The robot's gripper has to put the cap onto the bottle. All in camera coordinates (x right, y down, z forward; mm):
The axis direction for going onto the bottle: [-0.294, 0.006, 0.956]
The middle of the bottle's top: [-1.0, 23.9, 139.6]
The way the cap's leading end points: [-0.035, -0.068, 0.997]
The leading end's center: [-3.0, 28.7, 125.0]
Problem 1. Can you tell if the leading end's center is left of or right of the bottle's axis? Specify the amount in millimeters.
Left, 6.2 mm

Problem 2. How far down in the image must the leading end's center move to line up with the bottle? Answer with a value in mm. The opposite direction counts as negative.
-4.9

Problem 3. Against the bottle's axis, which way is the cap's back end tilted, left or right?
Left

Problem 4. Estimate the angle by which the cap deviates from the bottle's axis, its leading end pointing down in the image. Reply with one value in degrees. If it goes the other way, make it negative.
-4
